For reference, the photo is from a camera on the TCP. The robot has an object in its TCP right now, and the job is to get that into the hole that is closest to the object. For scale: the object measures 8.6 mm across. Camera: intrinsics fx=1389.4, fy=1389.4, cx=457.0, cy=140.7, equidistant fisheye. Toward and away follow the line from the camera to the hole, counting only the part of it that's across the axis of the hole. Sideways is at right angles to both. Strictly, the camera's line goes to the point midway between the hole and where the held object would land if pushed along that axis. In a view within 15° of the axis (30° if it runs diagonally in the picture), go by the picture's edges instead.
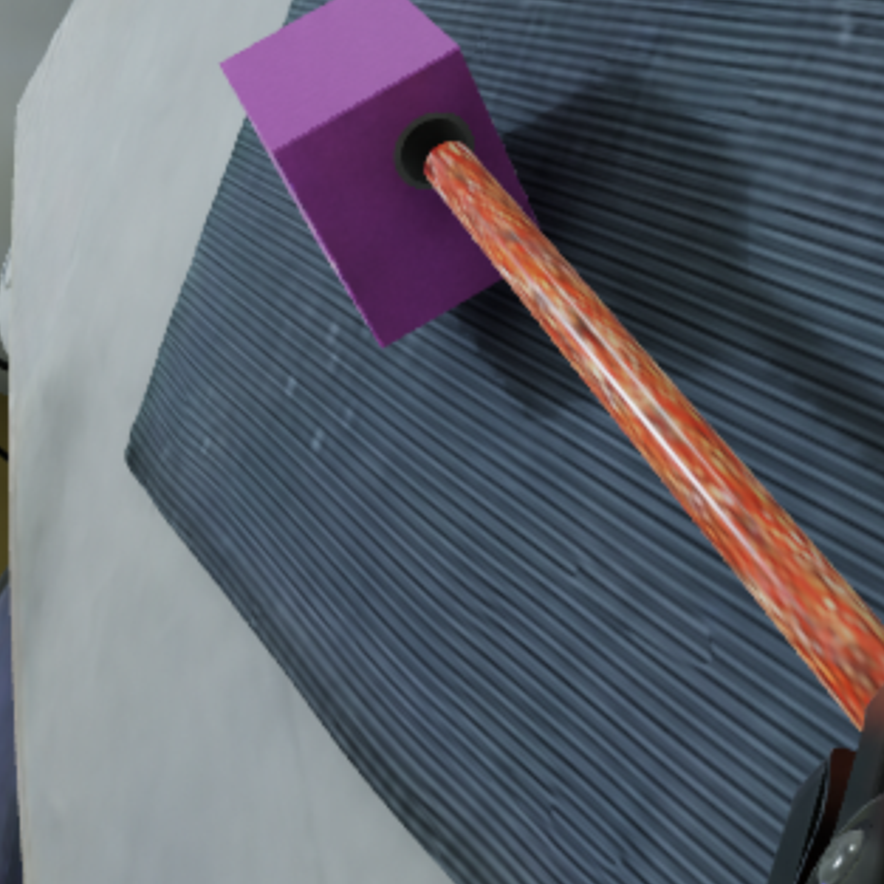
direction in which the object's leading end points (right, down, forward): [-0.34, -0.39, 0.86]
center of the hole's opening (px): (434, 151)
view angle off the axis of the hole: 31°
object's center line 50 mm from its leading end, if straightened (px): (573, 306)
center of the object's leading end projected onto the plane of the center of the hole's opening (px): (428, 141)
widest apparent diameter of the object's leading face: 51 px
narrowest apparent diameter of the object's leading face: 43 px
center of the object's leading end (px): (447, 163)
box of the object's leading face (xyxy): [423, 140, 471, 187]

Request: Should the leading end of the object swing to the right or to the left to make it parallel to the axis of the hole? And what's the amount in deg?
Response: left, 1°
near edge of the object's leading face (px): (433, 147)

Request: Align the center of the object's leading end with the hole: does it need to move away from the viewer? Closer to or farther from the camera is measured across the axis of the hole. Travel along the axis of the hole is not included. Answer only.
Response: yes

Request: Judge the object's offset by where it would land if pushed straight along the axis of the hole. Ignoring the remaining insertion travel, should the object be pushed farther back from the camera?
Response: Yes.
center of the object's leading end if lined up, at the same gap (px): (454, 174)
